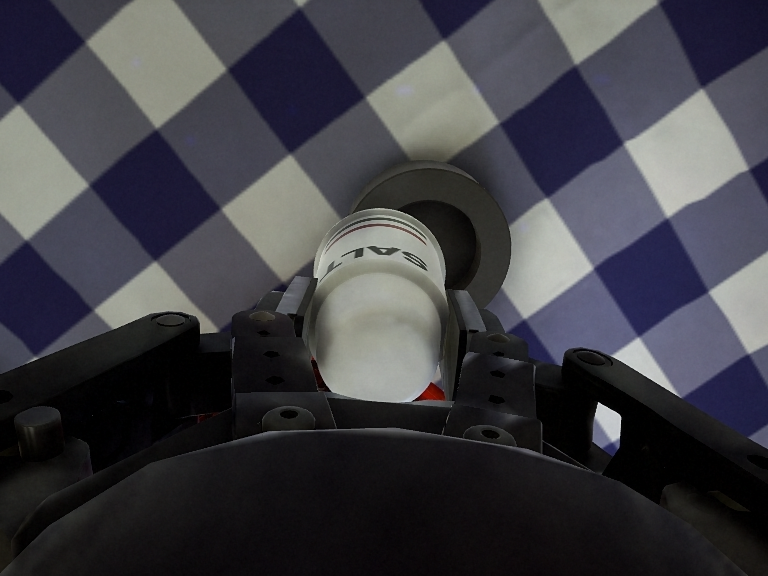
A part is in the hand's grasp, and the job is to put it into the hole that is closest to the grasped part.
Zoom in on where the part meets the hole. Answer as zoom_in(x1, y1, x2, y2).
zoom_in(240, 140, 580, 480)
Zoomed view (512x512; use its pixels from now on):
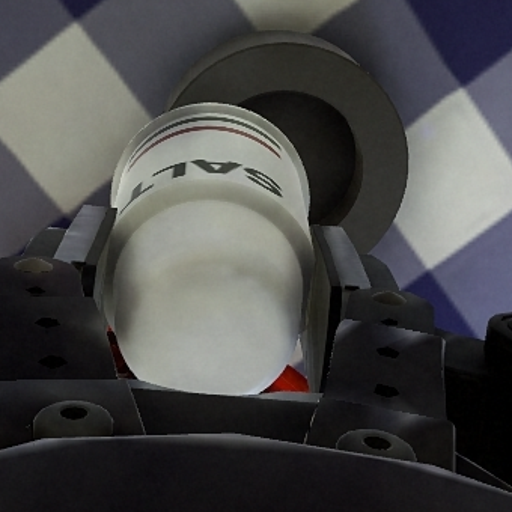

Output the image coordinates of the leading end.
(210, 198)

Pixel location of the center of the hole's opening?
(281, 171)

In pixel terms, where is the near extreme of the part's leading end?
(189, 103)

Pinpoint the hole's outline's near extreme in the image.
(266, 92)

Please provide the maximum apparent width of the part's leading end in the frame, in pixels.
196

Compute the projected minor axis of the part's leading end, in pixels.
186

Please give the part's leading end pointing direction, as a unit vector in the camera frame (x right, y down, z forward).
[0.00, -0.32, 0.95]

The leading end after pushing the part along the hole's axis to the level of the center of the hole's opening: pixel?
(207, 149)

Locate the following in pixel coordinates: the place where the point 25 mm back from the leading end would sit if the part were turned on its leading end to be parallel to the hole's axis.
(212, 235)

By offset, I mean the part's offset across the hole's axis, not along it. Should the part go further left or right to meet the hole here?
right

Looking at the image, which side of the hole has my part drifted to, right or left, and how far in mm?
Left, 19 mm

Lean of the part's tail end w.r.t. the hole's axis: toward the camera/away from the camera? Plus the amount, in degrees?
0 deg

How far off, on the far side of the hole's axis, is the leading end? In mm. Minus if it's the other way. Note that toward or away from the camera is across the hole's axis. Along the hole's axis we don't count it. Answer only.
-11

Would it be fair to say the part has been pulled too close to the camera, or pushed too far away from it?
pulled

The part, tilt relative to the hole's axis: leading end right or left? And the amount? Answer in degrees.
1 deg right

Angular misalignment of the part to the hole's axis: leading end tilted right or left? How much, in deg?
1 deg right
